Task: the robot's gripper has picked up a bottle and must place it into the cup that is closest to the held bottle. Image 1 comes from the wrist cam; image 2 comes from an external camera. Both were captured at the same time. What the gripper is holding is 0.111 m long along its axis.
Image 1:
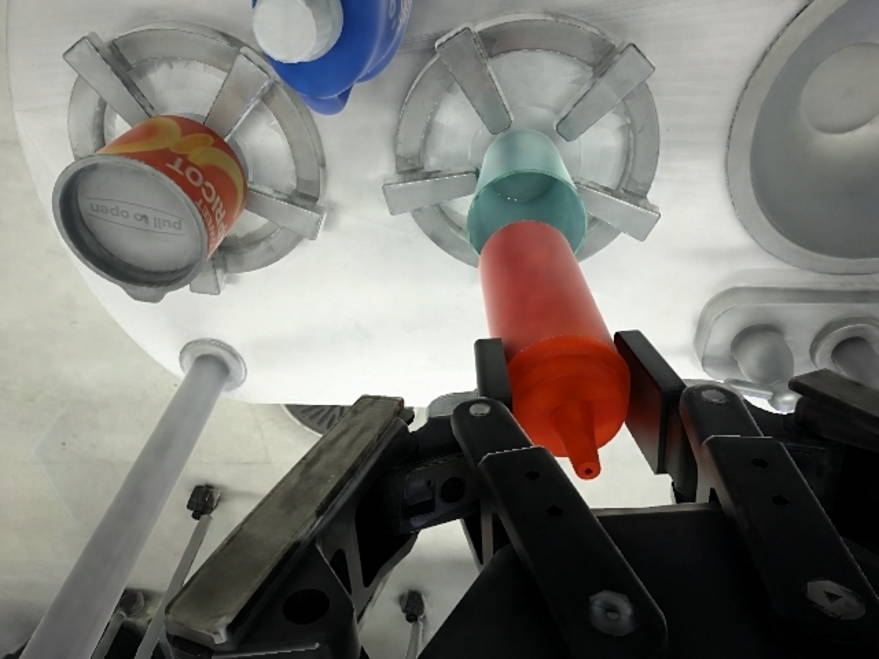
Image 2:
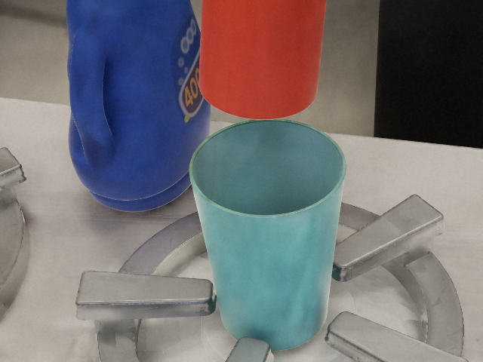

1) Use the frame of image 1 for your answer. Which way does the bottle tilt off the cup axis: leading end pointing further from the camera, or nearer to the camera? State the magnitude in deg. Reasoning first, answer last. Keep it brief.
Leading end at [525, 263]
50 mm back along its center line: [545, 330]
If it were straight, that would be at [531, 343]
The difference has a component of 10.5 px nearer to the camera
At about 2.62 px/mm, that's 10.5 / 2.62 = 4.0 mm
Its back end leans asin(4.0 / 50) = 5° that way, so its leading end points further from the camera
Final answer: 5° further
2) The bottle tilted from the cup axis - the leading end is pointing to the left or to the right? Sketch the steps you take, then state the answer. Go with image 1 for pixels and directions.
Leading end at [525, 263]
50 mm back along its center line: [545, 330]
If it were straight, that would be at [531, 343]
The difference has a component of 14.4 px to the right
At about 3.29 px/mm, that's 14.4 / 3.29 = 4.4 mm
Its back end leans asin(4.4 / 50) = 5° that way, so its leading end points to the left
Final answer: Left
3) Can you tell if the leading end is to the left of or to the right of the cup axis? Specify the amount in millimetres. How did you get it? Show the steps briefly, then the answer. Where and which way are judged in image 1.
Leading end at [525, 263], cup at [526, 226]
Gap along the axis ≈ 29.0 mm
Pushed straight in, it lands at [522, 228]
Its miss has a component of 4.6 px to the left
Scale that way ≈ 2.46 px/mm
Offset = 4.6 / 2.46 = 1.9 mm
Final answer: 1.9 mm left
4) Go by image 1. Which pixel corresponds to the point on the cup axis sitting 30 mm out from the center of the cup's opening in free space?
[530, 262]
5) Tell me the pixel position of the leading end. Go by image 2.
[257, 89]
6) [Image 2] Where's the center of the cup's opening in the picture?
[267, 164]
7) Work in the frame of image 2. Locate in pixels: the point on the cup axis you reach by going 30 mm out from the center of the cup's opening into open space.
[264, 85]
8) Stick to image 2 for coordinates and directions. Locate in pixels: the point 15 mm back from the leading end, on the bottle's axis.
[261, 44]
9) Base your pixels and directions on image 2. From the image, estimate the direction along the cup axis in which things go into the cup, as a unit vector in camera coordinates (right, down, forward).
[0.05, 0.77, 0.64]
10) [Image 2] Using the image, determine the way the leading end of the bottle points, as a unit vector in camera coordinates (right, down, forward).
[-0.05, 0.81, 0.59]
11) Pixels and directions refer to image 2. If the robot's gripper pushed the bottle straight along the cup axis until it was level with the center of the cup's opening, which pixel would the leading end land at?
[261, 166]
